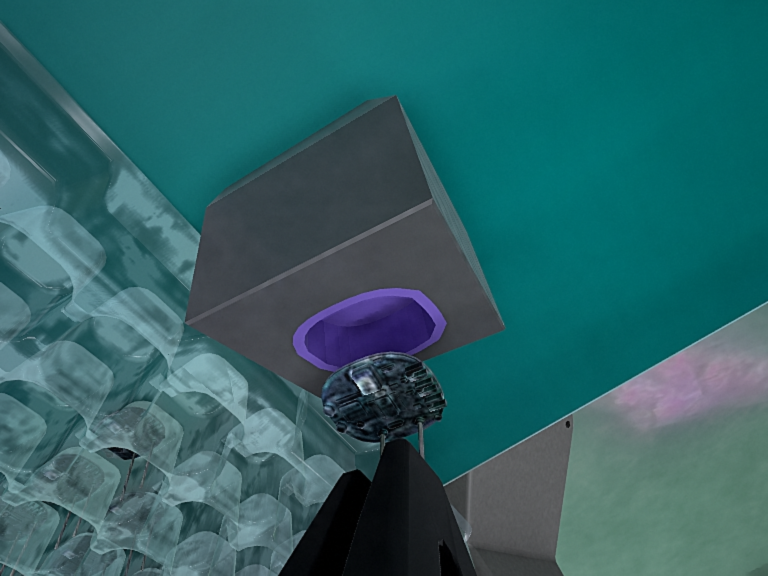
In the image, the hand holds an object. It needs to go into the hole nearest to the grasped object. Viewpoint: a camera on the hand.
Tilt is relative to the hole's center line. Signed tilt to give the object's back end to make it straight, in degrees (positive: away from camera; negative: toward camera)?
+25°
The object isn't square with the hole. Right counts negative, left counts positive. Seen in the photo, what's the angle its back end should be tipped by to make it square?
-12°
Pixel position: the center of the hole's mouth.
[370, 335]
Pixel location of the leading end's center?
[382, 398]
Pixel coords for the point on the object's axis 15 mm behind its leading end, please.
[374, 459]
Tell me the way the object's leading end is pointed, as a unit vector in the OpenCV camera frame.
[0.09, -0.45, 0.89]
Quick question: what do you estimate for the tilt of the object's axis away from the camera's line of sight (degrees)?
42 degrees
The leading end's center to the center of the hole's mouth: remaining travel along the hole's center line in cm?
1.53 cm
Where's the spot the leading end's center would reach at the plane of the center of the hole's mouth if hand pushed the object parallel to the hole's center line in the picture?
[372, 334]
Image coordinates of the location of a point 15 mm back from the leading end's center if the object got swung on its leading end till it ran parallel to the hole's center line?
[395, 476]
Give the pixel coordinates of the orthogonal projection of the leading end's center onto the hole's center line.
[380, 399]
